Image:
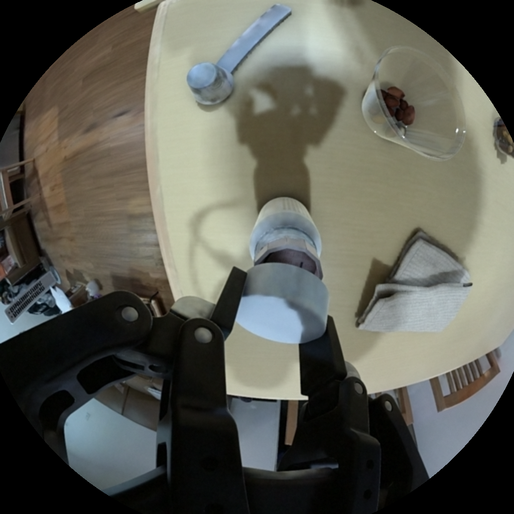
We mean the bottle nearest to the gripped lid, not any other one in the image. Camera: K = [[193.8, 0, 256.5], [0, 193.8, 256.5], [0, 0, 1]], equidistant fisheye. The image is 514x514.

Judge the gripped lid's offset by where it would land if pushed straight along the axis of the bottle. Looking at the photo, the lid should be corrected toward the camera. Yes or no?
Yes
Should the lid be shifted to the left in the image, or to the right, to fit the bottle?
It should be shifted to the right.
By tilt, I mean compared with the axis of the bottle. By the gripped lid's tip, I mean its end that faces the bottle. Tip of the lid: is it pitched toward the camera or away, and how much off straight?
Toward, 16°
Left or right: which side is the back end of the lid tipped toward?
Left
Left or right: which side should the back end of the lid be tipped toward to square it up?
Right
